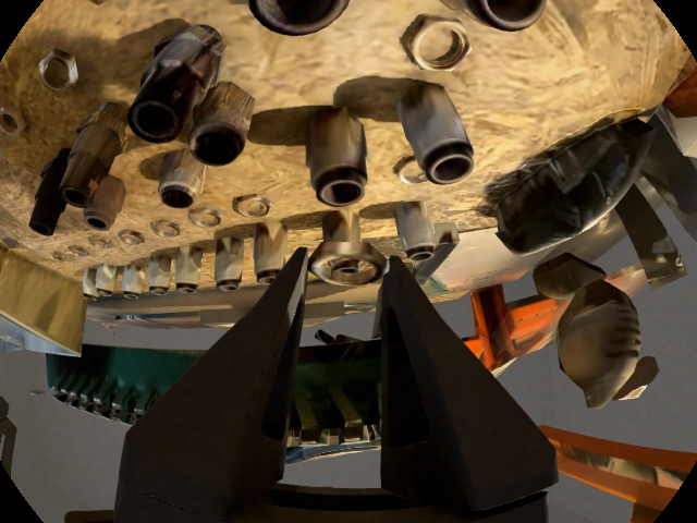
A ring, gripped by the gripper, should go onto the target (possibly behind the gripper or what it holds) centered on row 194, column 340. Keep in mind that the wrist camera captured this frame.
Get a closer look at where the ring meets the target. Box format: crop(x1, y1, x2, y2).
crop(250, 150, 440, 340)
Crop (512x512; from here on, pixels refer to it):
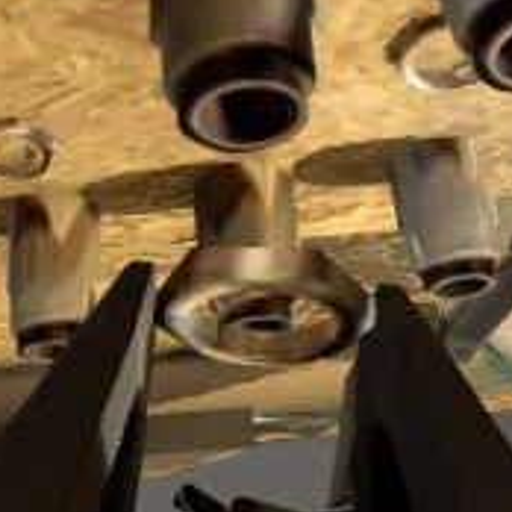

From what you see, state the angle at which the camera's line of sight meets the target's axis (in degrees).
56°

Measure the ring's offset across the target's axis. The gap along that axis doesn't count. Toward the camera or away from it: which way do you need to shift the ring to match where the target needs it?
Away

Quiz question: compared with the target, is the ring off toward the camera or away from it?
Toward it

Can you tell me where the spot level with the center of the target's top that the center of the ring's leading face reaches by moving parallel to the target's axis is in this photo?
(241, 83)

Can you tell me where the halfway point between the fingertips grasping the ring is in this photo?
(262, 305)

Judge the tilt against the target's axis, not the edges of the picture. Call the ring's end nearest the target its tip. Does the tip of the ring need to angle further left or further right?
Further left

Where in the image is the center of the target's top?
(243, 118)

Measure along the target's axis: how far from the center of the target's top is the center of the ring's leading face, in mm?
34.2 mm

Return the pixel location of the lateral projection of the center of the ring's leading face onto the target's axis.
(263, 322)

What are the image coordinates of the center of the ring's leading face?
(263, 299)

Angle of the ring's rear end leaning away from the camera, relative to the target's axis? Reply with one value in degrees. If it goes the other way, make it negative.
-7

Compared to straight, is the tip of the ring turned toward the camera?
No

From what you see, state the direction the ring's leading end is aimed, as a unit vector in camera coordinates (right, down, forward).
[0.05, -0.89, 0.46]
